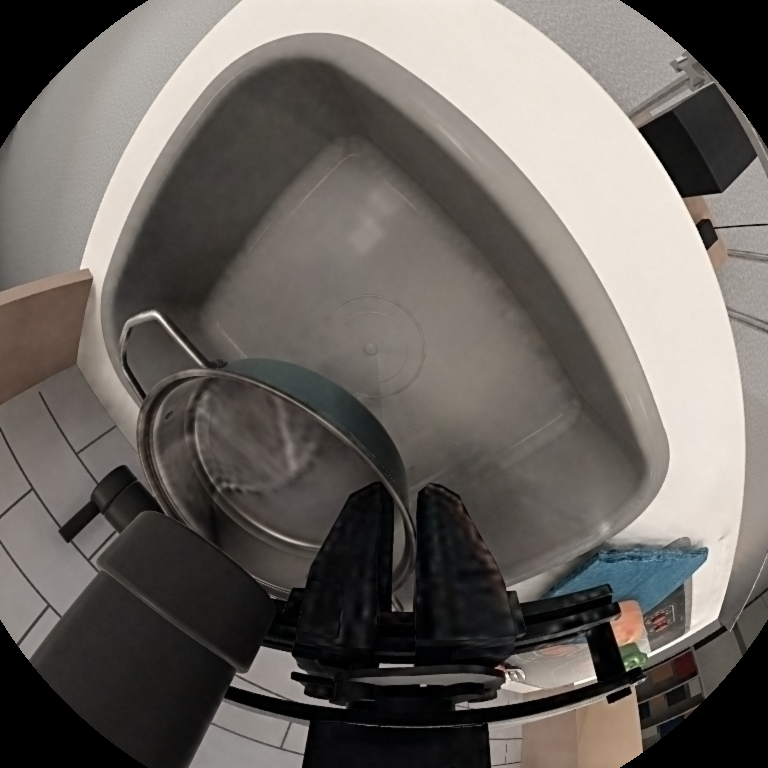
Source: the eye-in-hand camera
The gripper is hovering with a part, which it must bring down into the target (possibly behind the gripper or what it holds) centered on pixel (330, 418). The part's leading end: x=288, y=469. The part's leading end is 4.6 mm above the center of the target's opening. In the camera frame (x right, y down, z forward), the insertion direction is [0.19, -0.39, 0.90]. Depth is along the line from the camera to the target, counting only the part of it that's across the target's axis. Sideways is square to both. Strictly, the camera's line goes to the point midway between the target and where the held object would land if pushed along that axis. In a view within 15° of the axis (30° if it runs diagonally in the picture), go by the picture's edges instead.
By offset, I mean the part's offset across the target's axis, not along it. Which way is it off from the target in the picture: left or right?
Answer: Left
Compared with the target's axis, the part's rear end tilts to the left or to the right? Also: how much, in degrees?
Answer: 0 degrees
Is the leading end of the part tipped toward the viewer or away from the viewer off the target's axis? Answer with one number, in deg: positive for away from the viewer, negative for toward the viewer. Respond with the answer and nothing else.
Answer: 1
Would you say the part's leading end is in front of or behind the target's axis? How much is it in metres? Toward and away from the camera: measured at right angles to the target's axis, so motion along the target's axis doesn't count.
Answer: 0.0274 m behind
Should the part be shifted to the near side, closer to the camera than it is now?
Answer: Yes
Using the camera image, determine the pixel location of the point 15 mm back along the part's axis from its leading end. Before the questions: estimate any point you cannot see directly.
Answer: x=270, y=496
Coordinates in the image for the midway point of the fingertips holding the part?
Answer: x=405, y=504
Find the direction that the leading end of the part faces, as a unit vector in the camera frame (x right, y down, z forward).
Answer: [0.18, -0.38, 0.91]
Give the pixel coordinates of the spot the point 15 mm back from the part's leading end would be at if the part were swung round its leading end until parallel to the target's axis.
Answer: x=270, y=496
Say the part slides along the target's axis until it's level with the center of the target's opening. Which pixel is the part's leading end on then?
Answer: x=294, y=462
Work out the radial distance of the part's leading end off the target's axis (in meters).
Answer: 0.0274
